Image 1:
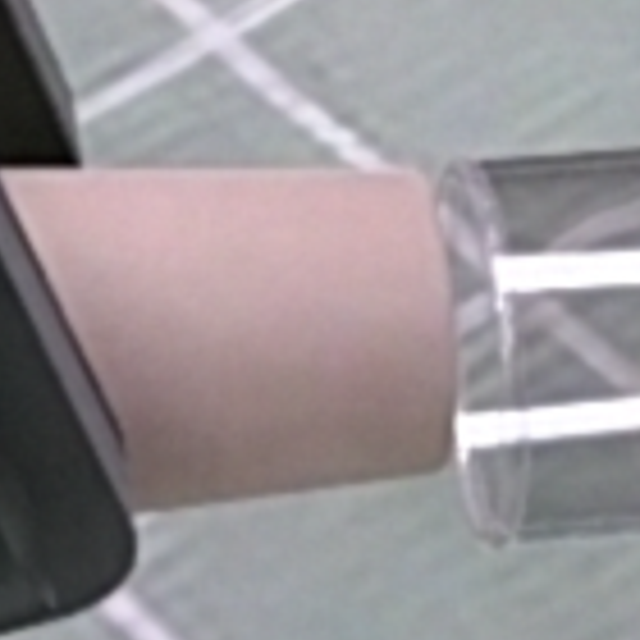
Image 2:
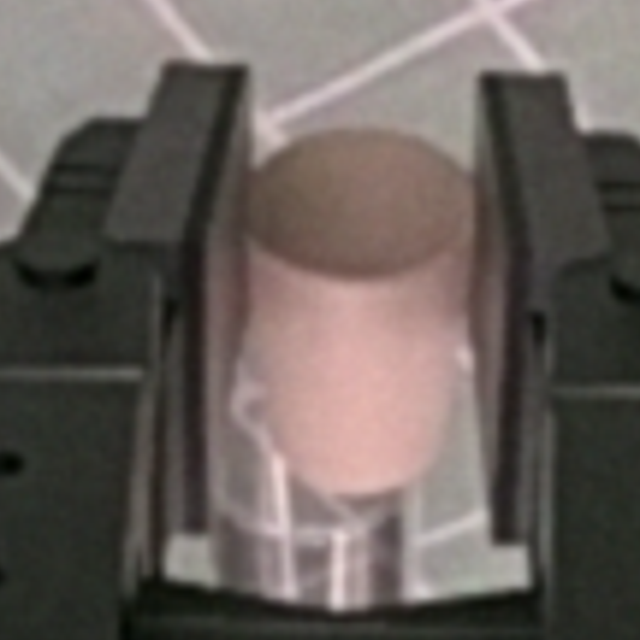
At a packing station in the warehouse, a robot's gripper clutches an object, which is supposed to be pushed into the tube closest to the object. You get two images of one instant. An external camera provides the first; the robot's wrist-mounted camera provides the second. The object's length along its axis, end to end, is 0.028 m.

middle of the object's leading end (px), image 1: [435, 320]
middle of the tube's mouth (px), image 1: [465, 355]
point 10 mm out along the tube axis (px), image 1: [267, 371]
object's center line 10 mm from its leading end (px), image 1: [240, 334]
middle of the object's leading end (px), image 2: [356, 431]
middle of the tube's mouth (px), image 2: [308, 450]
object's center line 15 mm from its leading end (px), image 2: [358, 312]
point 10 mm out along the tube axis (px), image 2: [305, 373]
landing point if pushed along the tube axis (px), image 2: [356, 436]
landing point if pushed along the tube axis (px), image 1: [449, 319]
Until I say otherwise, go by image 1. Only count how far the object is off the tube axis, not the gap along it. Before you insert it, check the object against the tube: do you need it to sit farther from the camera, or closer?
Closer
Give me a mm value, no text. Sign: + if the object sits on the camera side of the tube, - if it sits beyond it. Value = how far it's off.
-4.1
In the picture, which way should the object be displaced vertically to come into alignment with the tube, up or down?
Down
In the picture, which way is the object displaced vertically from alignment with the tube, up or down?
Up
